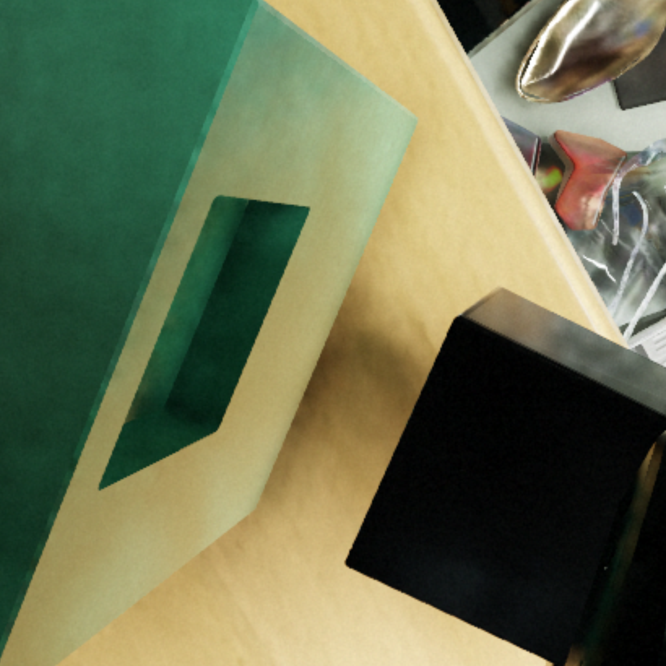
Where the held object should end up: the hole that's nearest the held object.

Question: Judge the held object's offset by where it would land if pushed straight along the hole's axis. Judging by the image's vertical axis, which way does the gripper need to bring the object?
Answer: Down

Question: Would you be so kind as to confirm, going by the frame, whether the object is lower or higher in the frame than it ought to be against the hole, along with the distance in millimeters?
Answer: Higher, 1.9 mm

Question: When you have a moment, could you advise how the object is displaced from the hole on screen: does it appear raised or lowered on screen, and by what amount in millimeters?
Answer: Raised, 1.9 mm

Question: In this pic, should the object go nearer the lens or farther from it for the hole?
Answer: Nearer

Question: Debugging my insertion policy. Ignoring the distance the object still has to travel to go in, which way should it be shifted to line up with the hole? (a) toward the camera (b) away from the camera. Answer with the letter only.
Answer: a
